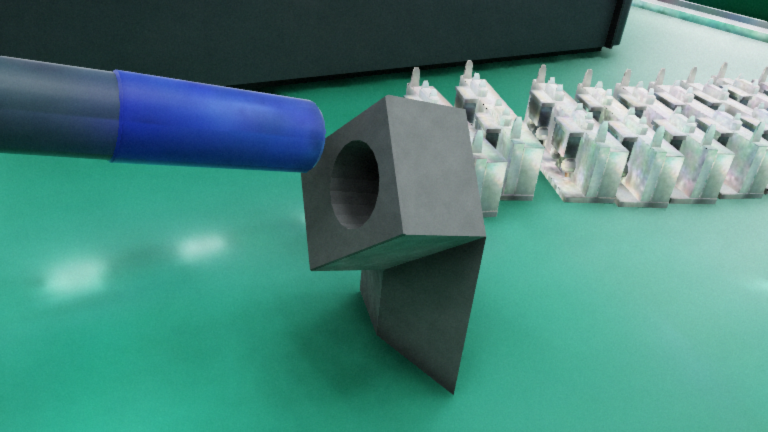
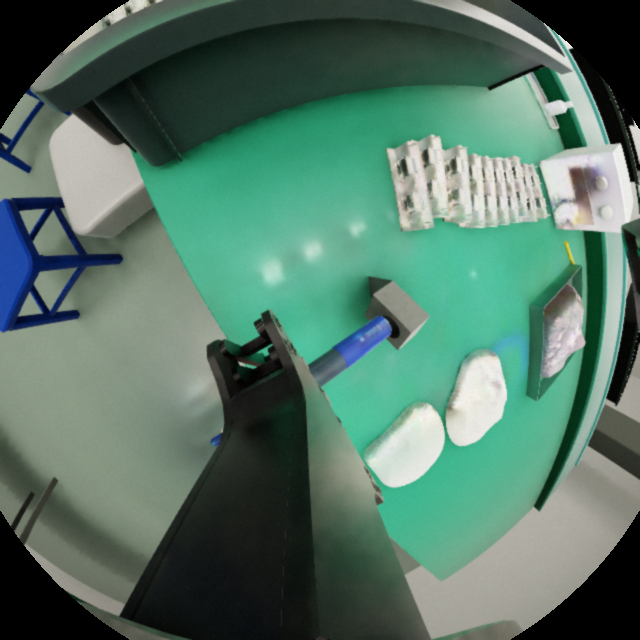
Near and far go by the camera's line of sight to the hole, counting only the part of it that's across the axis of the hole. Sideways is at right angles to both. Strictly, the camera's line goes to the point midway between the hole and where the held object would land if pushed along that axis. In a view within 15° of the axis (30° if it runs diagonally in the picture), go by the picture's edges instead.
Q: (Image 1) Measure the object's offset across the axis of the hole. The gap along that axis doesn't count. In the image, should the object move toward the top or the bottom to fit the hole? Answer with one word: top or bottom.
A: bottom
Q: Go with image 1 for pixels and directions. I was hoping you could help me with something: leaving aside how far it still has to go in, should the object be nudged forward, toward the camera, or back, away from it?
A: forward
